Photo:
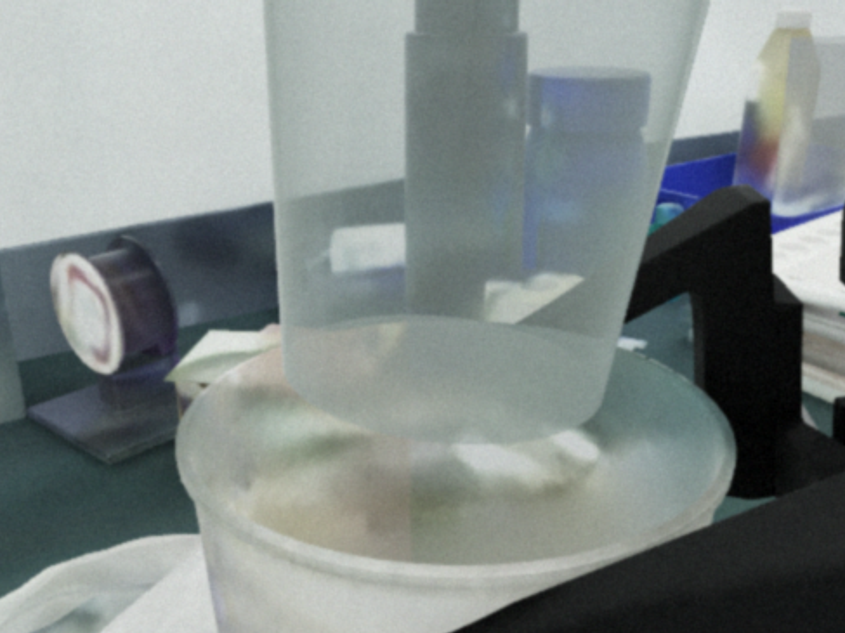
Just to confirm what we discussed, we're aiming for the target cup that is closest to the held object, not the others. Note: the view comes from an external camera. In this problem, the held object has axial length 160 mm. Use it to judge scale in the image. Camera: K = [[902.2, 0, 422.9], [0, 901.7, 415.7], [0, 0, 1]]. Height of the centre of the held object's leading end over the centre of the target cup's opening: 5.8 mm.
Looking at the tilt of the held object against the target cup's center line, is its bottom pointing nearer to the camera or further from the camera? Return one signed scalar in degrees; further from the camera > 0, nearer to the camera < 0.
-1

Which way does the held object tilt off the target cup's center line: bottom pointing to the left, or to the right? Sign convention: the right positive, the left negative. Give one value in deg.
-5

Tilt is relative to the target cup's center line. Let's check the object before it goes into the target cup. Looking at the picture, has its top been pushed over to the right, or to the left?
Right

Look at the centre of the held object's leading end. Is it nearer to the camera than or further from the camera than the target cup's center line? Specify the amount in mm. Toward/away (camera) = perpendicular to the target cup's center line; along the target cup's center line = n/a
4.3 mm further

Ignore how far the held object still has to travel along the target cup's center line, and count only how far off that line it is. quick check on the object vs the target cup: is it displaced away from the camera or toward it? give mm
away from the camera, 4.3 mm
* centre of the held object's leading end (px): [443, 369]
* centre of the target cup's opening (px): [454, 413]
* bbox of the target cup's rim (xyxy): [190, 322, 720, 567]
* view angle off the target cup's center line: 63°
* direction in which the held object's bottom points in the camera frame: [-0.09, 0.90, 0.44]
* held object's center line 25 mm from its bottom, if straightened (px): [444, 217]
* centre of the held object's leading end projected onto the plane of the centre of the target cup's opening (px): [443, 401]
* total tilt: 5°
